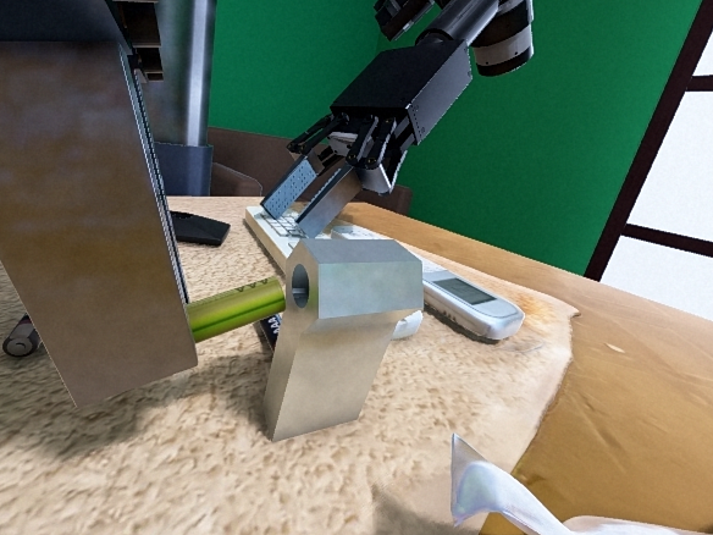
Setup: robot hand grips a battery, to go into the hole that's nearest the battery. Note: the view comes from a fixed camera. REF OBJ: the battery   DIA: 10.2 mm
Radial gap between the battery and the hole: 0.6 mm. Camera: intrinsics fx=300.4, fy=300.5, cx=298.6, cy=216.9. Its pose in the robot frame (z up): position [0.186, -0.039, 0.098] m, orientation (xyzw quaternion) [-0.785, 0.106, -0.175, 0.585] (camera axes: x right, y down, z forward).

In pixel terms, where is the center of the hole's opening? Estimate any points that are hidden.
(300, 285)
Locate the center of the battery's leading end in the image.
(280, 292)
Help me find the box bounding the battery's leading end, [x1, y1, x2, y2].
[274, 275, 287, 310]
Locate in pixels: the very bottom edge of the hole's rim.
(301, 308)
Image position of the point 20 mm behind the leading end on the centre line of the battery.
(209, 317)
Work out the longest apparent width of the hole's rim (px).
44 px
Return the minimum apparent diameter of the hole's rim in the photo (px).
17 px
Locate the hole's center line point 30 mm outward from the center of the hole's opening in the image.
(178, 292)
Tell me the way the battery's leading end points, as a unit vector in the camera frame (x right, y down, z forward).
[0.91, -0.24, 0.33]
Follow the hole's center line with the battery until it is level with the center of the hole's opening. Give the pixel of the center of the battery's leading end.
(288, 292)
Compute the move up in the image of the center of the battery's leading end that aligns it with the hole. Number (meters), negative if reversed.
0.0016
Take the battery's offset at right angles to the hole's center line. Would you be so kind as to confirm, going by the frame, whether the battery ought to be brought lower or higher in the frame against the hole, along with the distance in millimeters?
Higher, 1.6 mm
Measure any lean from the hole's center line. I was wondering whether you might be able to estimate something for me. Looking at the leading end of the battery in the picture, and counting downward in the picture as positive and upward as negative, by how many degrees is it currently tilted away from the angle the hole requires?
-15°
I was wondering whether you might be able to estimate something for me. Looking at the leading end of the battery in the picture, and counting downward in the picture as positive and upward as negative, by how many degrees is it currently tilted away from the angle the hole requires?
-15°
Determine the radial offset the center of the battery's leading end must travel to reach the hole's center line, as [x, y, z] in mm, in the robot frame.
[0.0, -6.3, 5.5]
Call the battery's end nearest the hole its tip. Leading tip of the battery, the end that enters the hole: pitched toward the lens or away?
Toward the lens
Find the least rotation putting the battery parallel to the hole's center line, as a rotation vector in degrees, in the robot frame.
[0, 17, -1]
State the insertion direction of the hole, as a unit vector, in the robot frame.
[1.00, 0.00, 0.00]
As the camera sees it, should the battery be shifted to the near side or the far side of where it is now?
the near side
